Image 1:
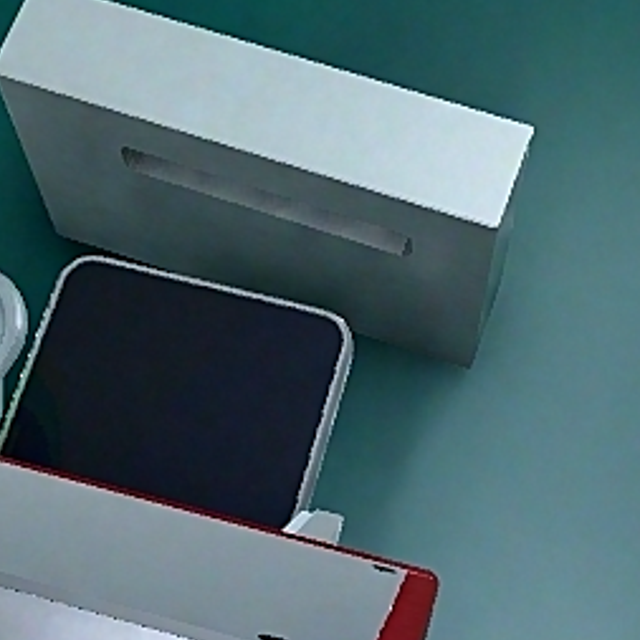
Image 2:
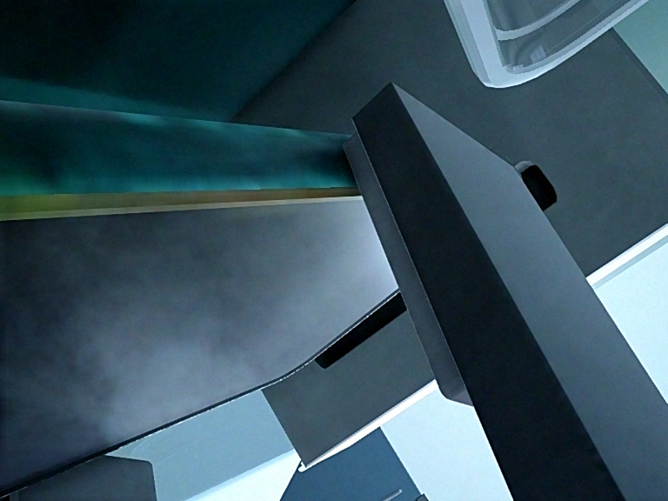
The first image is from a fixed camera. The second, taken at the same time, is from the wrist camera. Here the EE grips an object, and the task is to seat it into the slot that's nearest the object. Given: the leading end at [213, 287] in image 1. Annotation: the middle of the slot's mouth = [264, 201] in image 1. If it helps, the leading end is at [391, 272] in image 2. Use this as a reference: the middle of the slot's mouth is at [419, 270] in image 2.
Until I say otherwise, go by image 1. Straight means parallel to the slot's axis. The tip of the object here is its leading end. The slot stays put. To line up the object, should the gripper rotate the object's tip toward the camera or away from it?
Rotate the tip 4° toward the camera.
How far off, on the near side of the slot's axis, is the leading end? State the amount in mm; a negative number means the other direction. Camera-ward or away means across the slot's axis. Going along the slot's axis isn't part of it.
1.4
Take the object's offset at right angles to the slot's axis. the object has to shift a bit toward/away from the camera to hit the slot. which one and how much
away, 1.4 mm
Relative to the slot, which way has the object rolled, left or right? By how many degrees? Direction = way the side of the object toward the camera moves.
Left, 1 degree
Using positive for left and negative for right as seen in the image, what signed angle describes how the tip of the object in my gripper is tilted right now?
4°
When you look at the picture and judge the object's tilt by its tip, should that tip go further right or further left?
The tip should go further right.
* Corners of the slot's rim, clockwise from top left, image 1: [119, 144], [412, 237], [410, 258], [125, 168]
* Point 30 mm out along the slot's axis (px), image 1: [223, 301]
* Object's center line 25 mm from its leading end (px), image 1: [184, 374]
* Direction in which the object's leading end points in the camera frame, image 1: [0.28, -0.88, 0.38]
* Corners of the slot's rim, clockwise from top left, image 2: [297, 331], [529, 155], [561, 197], [321, 371]
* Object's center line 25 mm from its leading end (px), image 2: [340, 285]
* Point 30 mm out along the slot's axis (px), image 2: [372, 272]
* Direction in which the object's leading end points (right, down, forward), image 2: [0.48, -0.08, 0.87]
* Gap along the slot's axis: 28.0 mm
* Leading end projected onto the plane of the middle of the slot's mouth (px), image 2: [432, 269]
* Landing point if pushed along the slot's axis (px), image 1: [252, 194]
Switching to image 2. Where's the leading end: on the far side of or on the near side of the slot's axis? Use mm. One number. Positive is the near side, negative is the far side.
3.9
